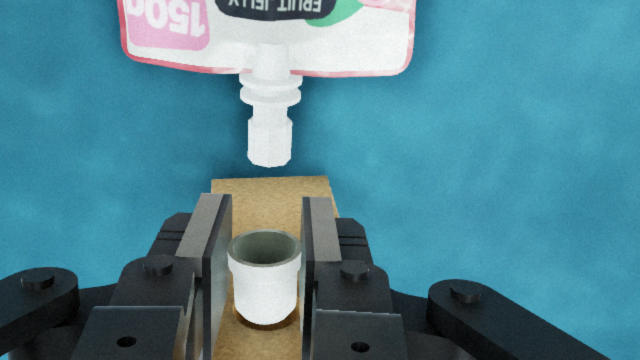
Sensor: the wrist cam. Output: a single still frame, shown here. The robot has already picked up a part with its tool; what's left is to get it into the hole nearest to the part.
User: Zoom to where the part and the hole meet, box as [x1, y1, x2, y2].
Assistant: [150, 180, 330, 360]
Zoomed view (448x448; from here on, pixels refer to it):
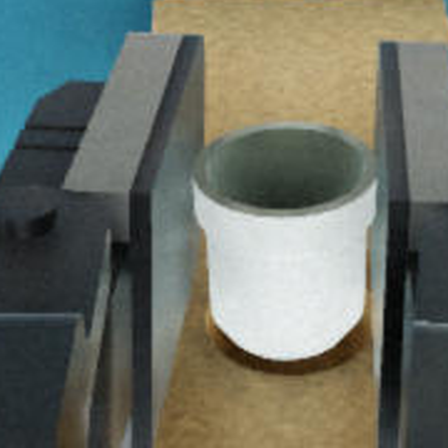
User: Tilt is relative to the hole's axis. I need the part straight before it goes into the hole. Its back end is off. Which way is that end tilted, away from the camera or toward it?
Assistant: Away from the camera.
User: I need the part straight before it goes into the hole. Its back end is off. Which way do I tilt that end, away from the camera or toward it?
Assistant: Toward the camera.
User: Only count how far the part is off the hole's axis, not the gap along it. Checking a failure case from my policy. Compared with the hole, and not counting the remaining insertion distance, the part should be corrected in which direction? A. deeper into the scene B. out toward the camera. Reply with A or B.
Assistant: A
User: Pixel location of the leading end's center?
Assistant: [288, 320]
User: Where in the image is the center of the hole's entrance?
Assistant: [292, 315]
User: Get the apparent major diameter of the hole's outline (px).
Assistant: 173
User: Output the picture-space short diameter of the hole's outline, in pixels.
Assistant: 114
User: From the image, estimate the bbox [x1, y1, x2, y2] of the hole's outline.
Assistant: [205, 260, 378, 375]
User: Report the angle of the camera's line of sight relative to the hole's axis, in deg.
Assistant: 50.4
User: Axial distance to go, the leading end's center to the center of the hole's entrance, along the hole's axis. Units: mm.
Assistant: 1.4 mm
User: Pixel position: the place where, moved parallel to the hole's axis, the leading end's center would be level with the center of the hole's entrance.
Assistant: [288, 331]
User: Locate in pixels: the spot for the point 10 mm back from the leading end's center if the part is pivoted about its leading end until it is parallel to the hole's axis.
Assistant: [287, 235]
